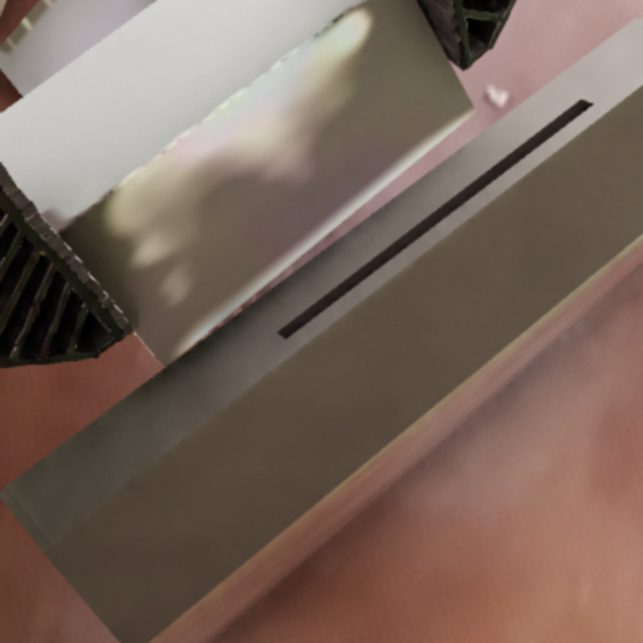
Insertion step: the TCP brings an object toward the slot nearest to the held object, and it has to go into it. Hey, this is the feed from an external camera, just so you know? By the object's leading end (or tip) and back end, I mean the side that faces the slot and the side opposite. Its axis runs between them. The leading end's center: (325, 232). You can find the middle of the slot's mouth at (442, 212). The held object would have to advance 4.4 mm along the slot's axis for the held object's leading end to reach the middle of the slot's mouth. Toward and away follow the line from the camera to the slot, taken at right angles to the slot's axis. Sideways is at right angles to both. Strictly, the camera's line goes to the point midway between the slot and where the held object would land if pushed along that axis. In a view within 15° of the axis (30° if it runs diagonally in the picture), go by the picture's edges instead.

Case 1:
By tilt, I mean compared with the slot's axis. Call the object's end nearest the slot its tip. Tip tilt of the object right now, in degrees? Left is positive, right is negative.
-4°

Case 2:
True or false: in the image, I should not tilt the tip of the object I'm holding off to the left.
False

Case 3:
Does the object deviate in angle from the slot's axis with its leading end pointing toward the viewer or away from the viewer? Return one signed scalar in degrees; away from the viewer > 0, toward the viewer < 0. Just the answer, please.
1

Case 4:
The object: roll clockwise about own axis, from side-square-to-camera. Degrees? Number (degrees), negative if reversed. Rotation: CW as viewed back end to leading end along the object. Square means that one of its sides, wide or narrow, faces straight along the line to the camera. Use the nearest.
-13
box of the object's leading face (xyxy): [159, 108, 477, 369]
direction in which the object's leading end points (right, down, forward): [0.31, 0.70, 0.64]
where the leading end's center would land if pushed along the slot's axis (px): (337, 254)
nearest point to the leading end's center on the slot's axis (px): (431, 189)
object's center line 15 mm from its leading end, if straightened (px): (282, 150)
